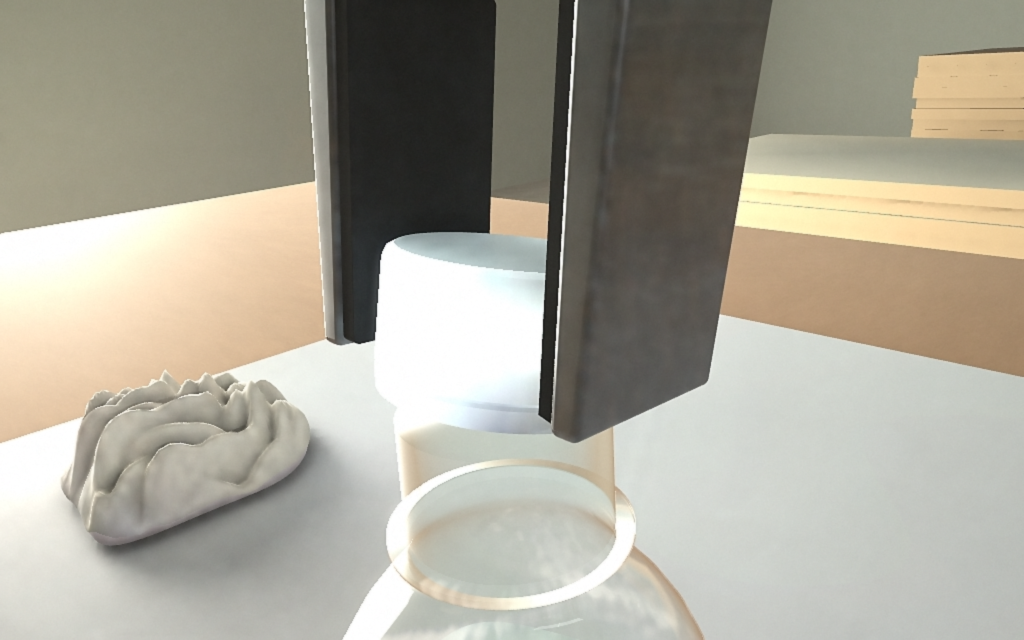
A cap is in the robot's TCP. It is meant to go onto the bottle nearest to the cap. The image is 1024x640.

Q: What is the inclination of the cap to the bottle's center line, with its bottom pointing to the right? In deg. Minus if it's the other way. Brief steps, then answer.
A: Bottom at [501, 386]
20 mm back along its center line: [513, 253]
If it were straight, that would be at [492, 255]
The difference has a component of 21.6 px to the right
At about 7.03 px/mm, that's 21.6 / 7.03 = 3.1 mm
Its back end leans asin(3.1 / 20) = 9° that way, so its bottom points to the left
Answer: -9
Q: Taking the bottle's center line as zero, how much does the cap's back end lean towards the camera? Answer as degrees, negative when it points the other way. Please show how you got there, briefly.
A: If it were straight, the cap would be seen about 67° from end-on
It's seen about 72° from end-on
Its back end leans 72 - 67 = 5° further from the camera, so its bottom points nearer to the camera
Answer: -5
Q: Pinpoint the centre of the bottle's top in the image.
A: [502, 407]
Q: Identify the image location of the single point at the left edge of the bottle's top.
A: [392, 415]
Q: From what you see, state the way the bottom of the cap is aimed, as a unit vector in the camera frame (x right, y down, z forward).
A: [-0.09, 0.97, 0.23]
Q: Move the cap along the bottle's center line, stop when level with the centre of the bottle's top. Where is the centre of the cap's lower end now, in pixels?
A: [502, 407]
